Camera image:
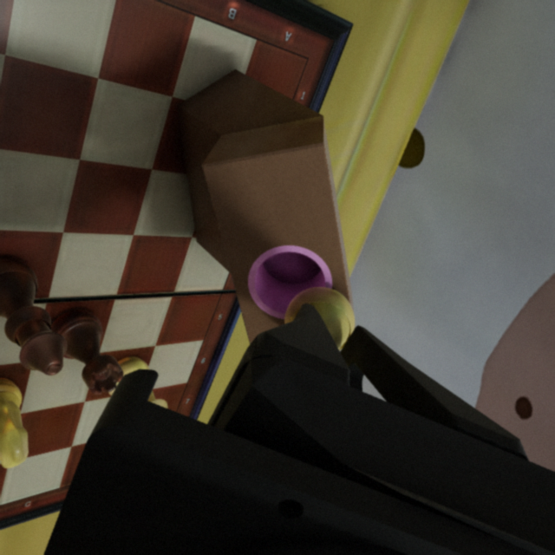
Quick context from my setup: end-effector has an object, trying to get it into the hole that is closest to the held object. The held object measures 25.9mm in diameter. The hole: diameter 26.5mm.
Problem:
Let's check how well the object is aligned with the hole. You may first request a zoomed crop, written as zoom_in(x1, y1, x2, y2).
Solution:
zoom_in(170, 170, 420, 420)
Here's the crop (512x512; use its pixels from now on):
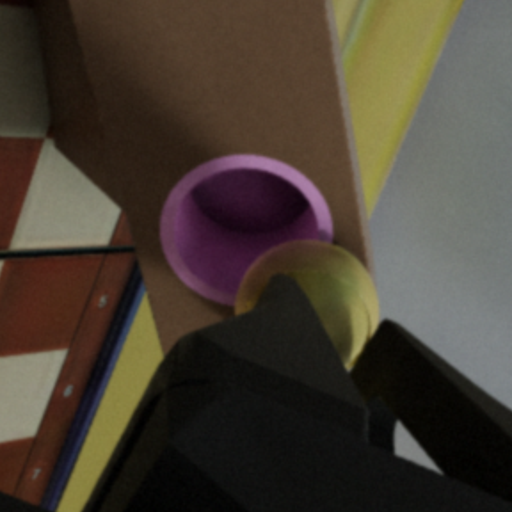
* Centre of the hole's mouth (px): (245, 233)
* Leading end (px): (307, 297)
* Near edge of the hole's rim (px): (248, 167)
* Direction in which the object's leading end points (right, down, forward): [0.09, -0.44, 0.89]
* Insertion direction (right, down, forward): [0.07, -0.46, 0.88]
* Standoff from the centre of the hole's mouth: 3 mm
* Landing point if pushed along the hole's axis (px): (307, 288)
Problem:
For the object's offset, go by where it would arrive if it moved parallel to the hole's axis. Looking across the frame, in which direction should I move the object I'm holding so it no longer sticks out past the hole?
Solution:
To the left.
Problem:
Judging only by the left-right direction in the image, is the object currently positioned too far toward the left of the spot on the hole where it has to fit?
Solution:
No
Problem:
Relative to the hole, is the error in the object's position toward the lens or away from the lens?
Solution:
Away from the lens
